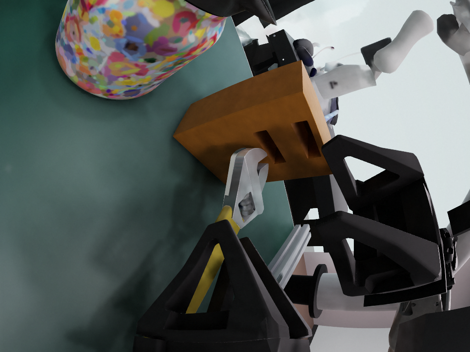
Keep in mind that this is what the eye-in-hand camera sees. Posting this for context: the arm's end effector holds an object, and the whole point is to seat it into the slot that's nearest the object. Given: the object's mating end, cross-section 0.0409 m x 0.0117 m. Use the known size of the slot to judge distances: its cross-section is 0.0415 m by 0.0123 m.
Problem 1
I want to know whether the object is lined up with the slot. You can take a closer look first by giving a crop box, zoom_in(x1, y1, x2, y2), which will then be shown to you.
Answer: zoom_in(190, 110, 320, 240)
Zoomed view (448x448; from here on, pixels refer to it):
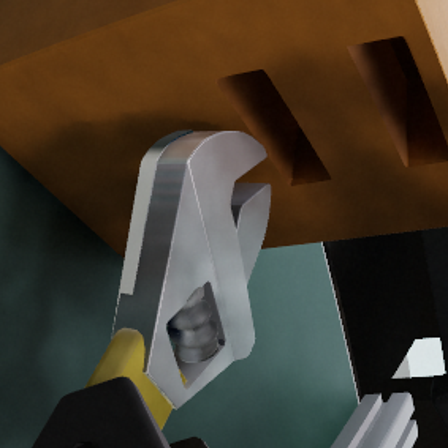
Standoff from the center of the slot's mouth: 2 mm
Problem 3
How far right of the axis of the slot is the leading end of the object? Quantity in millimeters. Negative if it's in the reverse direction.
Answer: -7
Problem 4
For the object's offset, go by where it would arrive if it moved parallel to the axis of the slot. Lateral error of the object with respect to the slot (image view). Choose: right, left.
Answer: Left
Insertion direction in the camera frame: [0.23, -0.83, 0.50]
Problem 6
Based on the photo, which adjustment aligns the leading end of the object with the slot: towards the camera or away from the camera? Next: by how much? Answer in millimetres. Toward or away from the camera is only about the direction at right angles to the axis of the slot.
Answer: Towards, 4 mm
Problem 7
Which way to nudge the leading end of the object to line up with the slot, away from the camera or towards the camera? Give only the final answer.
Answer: Towards
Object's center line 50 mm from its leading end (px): (156, 312)
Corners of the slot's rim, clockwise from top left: (213, 79), (262, 67), (332, 179), (289, 186)
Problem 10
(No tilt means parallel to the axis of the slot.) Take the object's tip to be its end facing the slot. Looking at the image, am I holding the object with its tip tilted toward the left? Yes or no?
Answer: No
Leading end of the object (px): (247, 146)
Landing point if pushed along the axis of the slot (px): (248, 138)
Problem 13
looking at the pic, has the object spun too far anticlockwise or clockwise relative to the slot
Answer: clockwise
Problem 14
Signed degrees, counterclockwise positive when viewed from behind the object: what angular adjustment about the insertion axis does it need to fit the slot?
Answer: +4
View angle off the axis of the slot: 50°
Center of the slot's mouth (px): (277, 132)
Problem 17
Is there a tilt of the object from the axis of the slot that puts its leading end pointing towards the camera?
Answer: No
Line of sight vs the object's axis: 50°
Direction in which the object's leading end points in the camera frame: [0.44, -0.74, 0.51]
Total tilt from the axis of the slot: 13°
